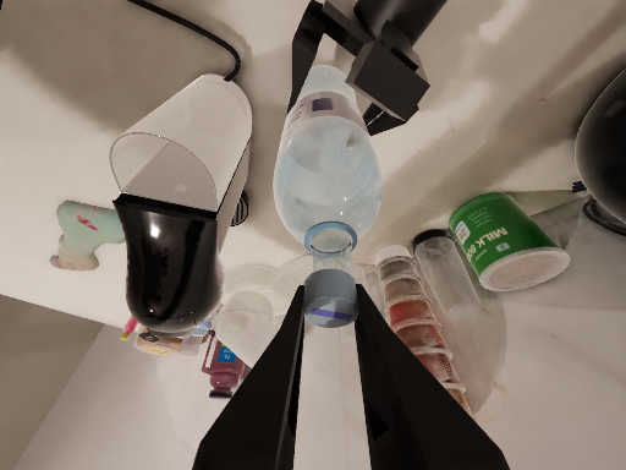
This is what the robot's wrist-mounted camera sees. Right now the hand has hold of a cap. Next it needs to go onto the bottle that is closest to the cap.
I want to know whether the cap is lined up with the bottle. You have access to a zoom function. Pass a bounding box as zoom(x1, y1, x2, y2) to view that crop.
zoom(270, 220, 400, 350)
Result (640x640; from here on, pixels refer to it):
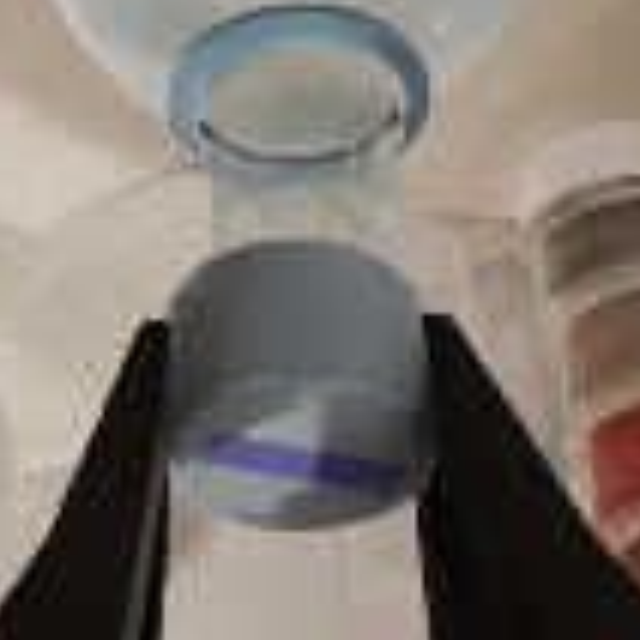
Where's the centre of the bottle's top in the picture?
(306, 233)
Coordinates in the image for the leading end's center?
(293, 325)
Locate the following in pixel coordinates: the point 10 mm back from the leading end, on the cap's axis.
(296, 402)
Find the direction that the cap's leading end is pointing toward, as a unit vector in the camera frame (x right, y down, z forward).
[0.02, -0.64, 0.77]
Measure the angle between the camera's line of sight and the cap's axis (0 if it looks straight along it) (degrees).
52.2
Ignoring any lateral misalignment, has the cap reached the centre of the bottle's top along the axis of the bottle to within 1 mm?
No
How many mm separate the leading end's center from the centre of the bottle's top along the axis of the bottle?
8.4 mm
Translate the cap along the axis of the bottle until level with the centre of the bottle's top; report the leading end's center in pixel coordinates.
(290, 261)
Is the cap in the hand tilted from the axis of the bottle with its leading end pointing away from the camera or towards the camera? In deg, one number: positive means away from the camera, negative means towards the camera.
7.7
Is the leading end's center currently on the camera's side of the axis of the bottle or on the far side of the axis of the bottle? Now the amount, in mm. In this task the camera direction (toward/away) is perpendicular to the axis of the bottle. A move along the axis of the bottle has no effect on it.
5.6 mm to the far side
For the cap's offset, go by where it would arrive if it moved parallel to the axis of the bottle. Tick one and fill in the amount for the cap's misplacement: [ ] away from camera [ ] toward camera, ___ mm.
Away from camera, 5.6 mm
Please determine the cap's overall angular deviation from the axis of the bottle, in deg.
7.7
